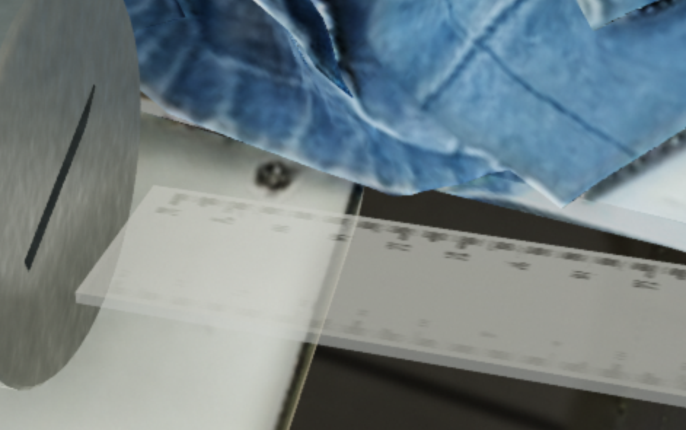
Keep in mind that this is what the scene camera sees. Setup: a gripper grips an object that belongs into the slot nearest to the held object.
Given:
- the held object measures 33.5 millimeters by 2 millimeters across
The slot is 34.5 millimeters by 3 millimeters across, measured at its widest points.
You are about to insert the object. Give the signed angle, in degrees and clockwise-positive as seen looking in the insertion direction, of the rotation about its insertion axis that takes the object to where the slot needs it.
-25°
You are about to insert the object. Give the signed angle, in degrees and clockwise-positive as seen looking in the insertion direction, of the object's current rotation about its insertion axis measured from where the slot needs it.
+25°
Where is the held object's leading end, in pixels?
(116, 241)
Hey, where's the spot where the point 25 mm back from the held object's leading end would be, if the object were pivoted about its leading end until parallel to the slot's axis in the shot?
(259, 264)
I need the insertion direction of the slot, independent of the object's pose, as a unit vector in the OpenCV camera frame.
[-0.94, -0.14, 0.31]
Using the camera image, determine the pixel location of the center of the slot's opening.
(62, 175)
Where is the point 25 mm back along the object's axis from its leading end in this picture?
(258, 264)
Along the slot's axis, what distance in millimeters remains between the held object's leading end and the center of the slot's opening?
4.8 mm
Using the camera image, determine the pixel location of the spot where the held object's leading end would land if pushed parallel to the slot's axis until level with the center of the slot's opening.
(89, 237)
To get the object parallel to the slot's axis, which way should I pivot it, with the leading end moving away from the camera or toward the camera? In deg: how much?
Toward, 1 deg
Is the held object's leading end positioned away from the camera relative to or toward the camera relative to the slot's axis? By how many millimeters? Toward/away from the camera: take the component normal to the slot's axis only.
Away, 16.2 mm
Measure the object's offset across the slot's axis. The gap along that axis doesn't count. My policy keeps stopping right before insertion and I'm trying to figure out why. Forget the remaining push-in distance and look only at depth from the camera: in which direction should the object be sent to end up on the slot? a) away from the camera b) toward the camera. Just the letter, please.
b
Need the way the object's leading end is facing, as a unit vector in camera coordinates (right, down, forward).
[-0.94, -0.13, 0.33]
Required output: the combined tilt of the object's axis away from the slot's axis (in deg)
1 deg
